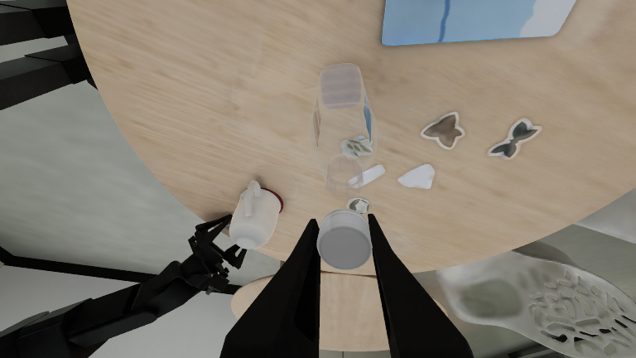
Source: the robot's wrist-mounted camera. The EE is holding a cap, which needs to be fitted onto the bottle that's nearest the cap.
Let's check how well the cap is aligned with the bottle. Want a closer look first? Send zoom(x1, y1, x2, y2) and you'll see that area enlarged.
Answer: zoom(260, 130, 430, 300)
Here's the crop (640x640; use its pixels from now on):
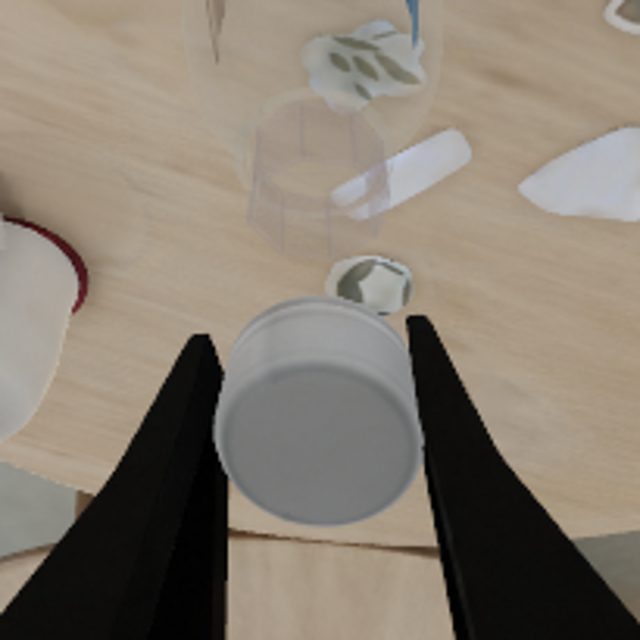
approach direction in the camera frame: [0.07, -0.66, 0.75]
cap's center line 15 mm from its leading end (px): (318, 422)
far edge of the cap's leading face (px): (321, 445)
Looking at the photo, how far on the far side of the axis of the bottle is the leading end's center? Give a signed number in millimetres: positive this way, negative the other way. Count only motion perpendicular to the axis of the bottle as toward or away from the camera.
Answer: 15
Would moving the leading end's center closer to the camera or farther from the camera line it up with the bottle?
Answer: closer
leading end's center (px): (320, 370)
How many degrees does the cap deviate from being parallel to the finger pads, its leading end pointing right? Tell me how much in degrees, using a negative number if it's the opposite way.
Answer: -0.5
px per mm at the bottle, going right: 5.4
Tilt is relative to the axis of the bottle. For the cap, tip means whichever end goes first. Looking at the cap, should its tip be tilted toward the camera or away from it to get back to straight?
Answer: toward
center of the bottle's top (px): (316, 210)
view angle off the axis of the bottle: 42.8°
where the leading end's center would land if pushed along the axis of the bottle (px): (317, 267)
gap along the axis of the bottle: 25 mm
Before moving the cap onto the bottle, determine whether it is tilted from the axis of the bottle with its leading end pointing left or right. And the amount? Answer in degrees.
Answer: 1.7° right
